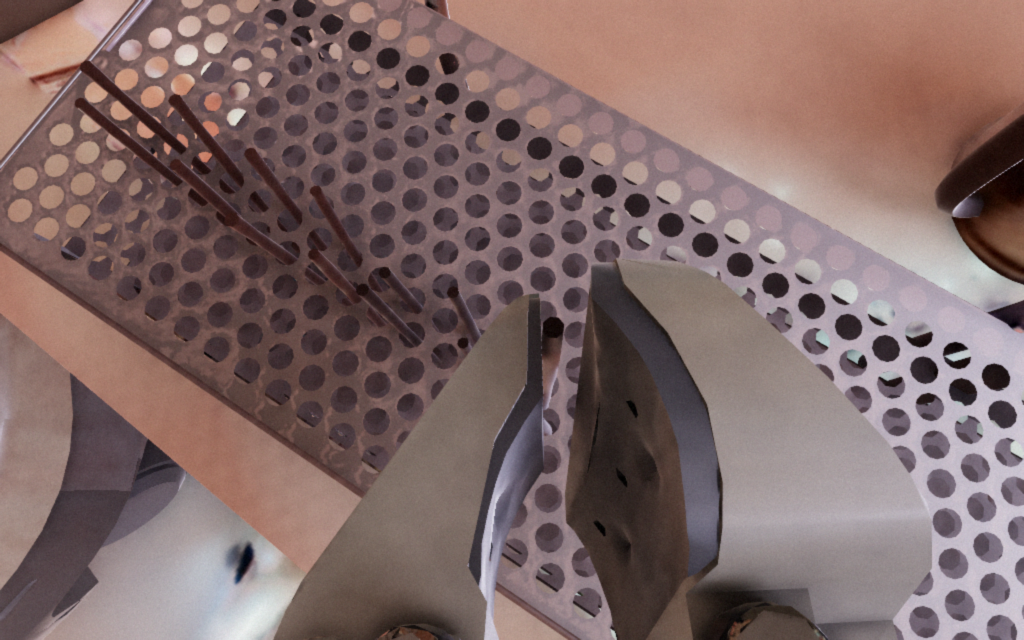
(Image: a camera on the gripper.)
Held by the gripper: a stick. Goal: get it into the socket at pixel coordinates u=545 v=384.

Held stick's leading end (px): x=543, y=404
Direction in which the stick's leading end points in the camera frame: [0.03, 0.20, 0.98]
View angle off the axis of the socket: 8°
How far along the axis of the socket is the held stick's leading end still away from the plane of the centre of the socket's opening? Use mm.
Can't tell exactly from nearly end-on: about 0 to 7 mm. A side view would settle it.
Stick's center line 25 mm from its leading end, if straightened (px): x=543, y=394
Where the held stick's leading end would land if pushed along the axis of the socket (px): x=543, y=406
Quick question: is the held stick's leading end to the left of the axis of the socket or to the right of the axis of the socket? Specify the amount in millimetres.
0.7 mm left
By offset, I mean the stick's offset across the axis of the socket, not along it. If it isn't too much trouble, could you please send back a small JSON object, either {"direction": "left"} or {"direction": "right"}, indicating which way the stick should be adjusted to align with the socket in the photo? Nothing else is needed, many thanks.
{"direction": "right"}
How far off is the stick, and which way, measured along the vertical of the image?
6.3 mm toward the bottom
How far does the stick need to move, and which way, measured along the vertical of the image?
6.3 mm toward the top
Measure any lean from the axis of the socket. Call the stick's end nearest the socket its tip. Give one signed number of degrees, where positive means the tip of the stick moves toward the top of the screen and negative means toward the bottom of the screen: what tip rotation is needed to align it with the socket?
-2
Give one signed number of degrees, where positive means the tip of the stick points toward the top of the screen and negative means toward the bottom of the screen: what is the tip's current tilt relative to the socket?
2
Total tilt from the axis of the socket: 2°
